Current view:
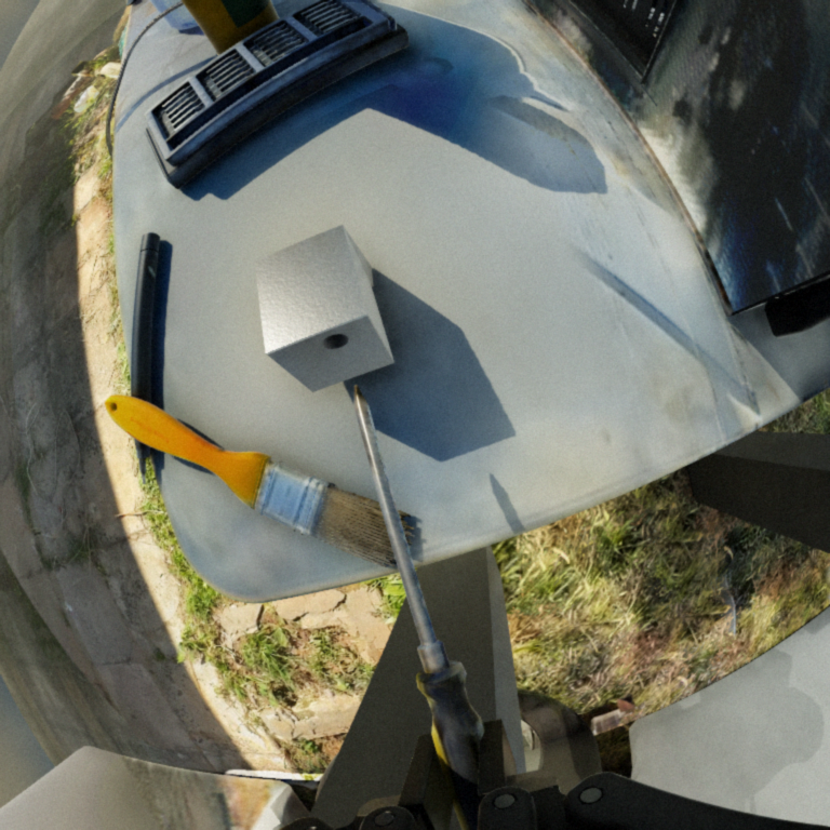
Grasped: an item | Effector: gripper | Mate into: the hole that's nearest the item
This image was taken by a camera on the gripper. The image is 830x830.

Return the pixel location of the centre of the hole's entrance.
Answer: (335, 341)

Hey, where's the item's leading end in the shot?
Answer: (355, 385)

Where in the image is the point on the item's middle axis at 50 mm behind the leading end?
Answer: (395, 536)

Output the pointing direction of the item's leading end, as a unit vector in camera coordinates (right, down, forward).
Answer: [-0.27, -0.92, 0.30]

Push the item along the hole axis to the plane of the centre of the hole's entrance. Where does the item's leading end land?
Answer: (345, 343)

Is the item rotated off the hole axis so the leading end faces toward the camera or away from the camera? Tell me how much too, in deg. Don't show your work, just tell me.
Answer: Toward, 1 deg

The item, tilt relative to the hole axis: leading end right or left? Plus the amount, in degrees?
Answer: Right, 1 deg

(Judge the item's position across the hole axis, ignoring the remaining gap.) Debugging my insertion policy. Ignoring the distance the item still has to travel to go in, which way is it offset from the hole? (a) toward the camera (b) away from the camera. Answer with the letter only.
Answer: b
